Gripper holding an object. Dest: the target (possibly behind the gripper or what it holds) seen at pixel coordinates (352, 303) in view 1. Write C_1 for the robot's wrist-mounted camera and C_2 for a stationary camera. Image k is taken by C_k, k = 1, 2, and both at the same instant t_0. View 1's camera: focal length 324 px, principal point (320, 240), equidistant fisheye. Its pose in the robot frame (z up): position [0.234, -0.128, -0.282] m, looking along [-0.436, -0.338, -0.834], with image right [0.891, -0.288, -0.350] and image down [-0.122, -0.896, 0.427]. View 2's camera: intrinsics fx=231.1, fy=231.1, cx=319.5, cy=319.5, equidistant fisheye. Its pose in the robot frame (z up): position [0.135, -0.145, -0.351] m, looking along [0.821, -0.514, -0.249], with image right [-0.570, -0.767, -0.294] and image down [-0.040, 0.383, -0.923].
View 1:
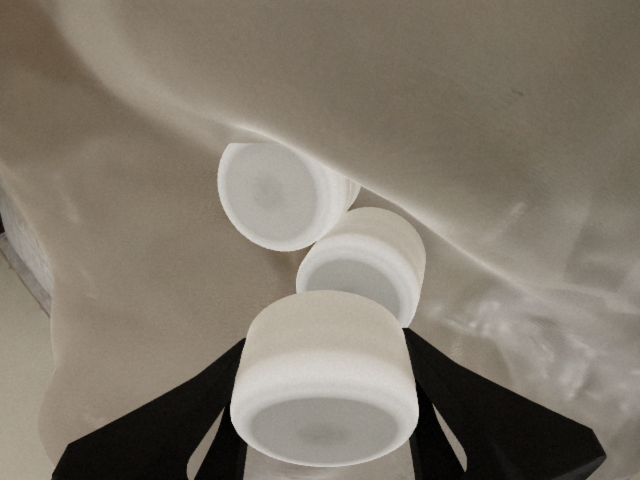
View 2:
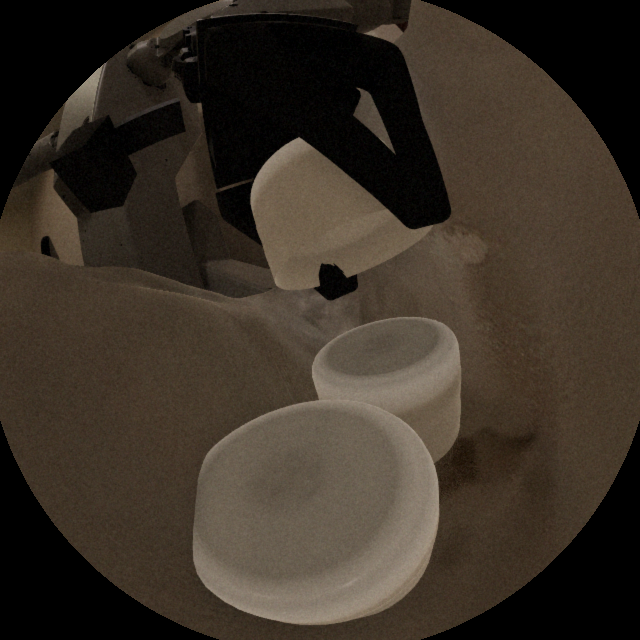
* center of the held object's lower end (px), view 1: (325, 353)
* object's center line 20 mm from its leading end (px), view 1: (324, 402)
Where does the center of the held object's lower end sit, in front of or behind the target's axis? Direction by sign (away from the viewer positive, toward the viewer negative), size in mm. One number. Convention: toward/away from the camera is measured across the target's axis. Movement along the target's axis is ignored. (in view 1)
0
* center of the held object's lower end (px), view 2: (357, 255)
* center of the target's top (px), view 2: (380, 341)
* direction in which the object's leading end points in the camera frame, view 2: [0.36, 0.93, -0.07]
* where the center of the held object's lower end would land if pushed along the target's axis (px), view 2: (380, 342)
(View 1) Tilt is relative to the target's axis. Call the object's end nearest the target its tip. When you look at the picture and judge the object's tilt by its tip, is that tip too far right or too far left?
The tip is too far left.
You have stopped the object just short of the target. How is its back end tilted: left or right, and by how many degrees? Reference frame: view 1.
Right, 18°
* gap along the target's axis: 30 mm
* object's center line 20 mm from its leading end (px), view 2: (333, 204)
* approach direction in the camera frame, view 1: [0.35, -0.43, 0.83]
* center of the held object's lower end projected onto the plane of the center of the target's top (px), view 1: (350, 301)
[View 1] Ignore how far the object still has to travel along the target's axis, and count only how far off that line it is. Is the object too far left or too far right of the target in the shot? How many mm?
Left, 1 mm
